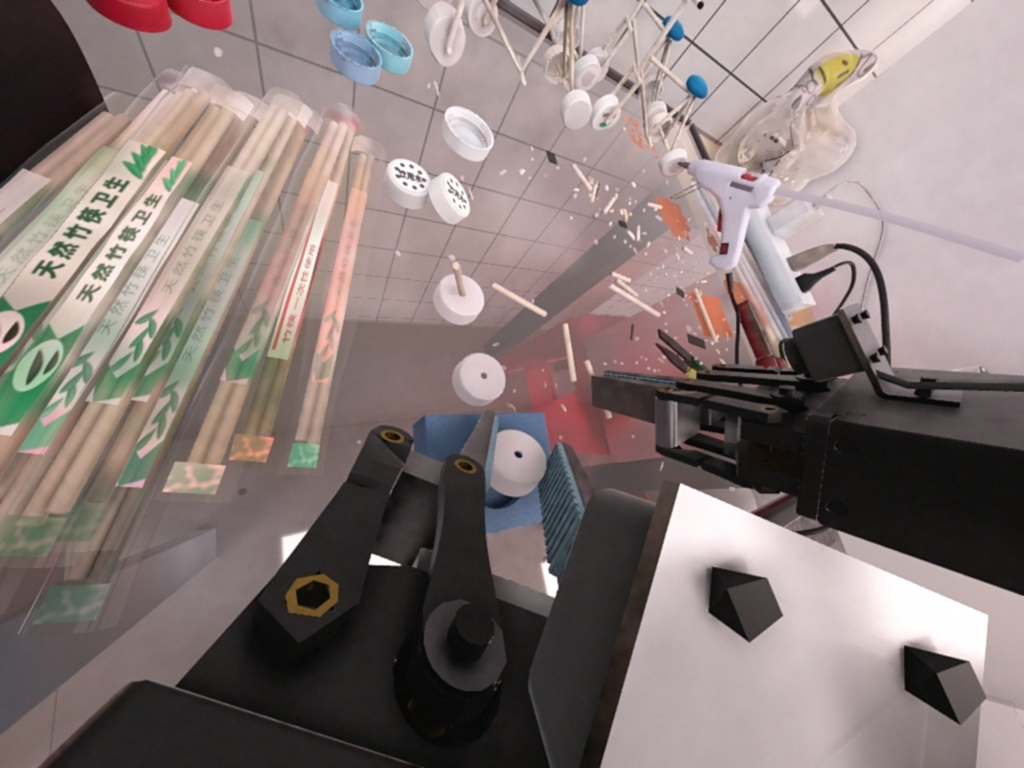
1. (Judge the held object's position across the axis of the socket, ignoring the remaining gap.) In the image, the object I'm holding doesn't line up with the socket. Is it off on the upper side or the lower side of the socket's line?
upper
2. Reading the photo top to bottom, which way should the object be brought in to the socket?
Toward the bottom
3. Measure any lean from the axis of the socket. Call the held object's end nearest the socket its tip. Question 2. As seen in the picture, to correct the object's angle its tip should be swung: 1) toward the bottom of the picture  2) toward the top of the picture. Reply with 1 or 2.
2
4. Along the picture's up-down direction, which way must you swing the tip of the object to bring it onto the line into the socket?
Upward
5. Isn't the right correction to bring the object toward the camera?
Yes
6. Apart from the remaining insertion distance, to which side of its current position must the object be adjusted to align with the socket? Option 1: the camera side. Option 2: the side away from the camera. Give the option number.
1
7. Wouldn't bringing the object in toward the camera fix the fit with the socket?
Yes
